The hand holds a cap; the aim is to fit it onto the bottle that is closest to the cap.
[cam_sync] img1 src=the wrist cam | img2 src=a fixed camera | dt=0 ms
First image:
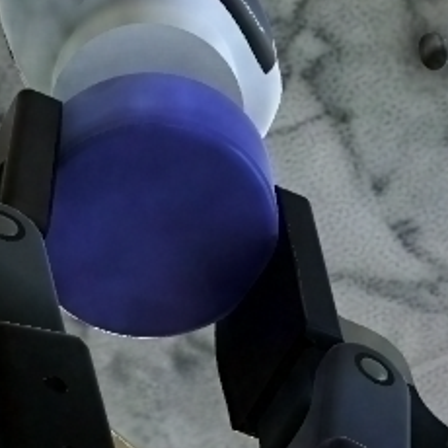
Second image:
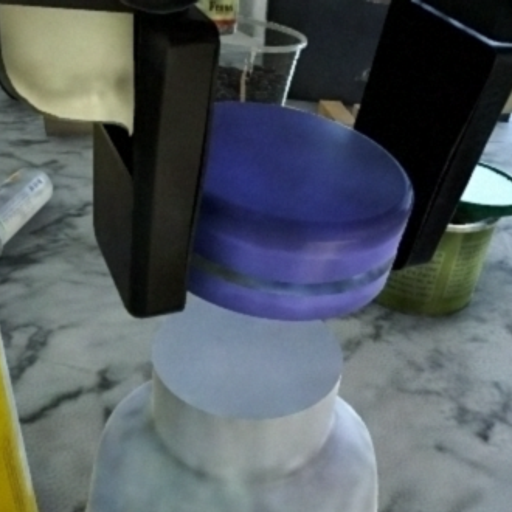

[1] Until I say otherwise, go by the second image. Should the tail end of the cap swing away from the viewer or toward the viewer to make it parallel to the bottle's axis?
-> Away
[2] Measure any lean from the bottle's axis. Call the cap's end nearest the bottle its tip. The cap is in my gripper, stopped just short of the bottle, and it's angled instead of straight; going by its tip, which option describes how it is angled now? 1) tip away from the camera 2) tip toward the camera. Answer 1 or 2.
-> 1
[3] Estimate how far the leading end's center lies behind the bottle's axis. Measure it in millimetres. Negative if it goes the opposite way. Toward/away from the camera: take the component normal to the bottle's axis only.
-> -1.3
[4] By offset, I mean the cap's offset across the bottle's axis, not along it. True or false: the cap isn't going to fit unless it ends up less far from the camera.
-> False
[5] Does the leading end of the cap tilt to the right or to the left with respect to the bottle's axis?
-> Left
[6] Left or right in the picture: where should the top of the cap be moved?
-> Left
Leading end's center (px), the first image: x=148, y=184
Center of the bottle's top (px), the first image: x=146, y=118
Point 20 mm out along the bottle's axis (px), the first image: x=149, y=163
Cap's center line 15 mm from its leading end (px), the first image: x=151, y=235
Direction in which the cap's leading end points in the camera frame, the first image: [0.01, -0.46, 0.89]
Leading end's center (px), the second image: x=267, y=238
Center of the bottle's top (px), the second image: x=249, y=347
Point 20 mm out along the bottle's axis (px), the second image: x=257, y=255
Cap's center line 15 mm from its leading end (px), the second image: x=285, y=154
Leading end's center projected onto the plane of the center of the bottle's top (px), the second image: x=255, y=353
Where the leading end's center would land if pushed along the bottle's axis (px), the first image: x=144, y=128
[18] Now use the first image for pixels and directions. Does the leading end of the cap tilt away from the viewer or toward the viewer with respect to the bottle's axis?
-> Toward
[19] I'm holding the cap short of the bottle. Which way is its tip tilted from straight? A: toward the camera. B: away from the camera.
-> A
